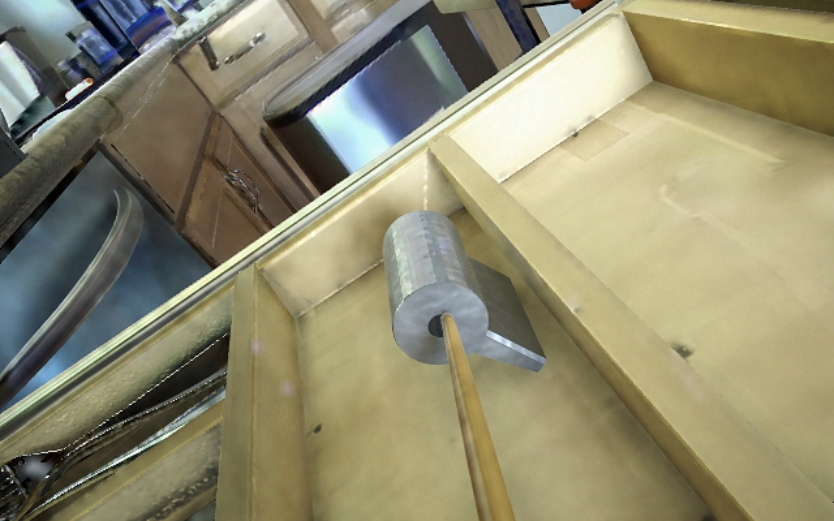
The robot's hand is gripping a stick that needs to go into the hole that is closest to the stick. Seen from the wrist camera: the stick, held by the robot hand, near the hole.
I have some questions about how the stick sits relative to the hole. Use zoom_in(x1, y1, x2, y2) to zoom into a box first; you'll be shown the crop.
zoom_in(380, 270, 520, 410)
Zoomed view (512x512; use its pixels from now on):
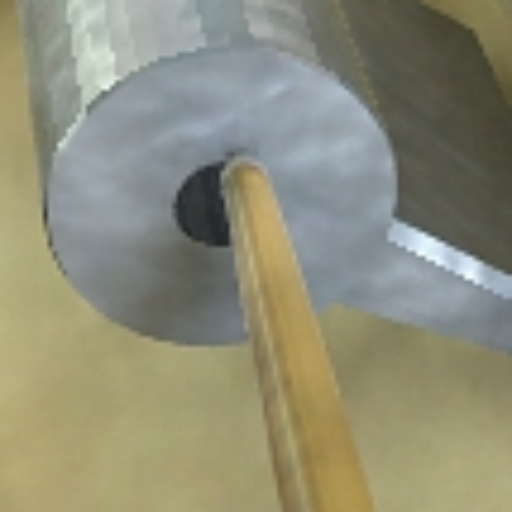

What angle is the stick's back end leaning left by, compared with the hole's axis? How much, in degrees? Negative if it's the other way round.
0.5

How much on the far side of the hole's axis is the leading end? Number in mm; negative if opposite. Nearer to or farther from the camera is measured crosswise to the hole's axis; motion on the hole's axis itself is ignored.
-3.8

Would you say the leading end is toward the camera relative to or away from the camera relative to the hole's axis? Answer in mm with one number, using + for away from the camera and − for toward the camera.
-3.8
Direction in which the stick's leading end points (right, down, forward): [-0.09, -0.45, 0.89]
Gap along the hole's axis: 2.6 mm
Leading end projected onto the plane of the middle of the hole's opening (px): [238, 155]
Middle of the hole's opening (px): [222, 204]

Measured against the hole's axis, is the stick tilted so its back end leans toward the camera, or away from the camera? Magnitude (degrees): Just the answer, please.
Toward, 1.1°
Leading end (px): [243, 175]
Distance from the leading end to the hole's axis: 4.3 mm
